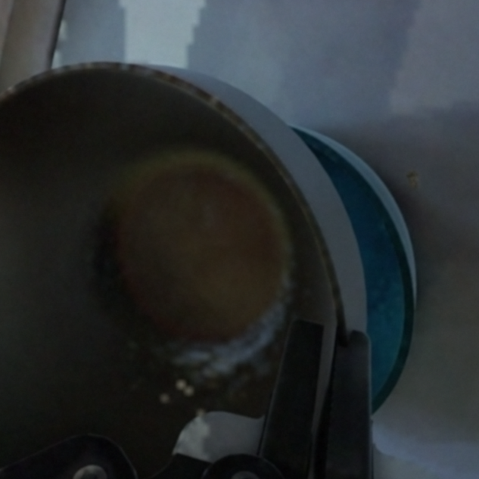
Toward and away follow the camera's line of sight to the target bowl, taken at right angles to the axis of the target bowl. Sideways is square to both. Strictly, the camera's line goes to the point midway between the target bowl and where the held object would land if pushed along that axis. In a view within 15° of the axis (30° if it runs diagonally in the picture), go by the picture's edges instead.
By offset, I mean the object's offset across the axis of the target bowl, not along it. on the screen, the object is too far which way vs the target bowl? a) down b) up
b
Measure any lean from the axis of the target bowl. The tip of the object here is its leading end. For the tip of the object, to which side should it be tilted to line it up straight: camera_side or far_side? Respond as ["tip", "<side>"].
["tip", "camera_side"]
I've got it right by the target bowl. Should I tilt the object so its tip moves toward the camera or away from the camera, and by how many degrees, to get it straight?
Tip toward the camera, 8°
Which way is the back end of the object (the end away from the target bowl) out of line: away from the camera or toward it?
Toward it
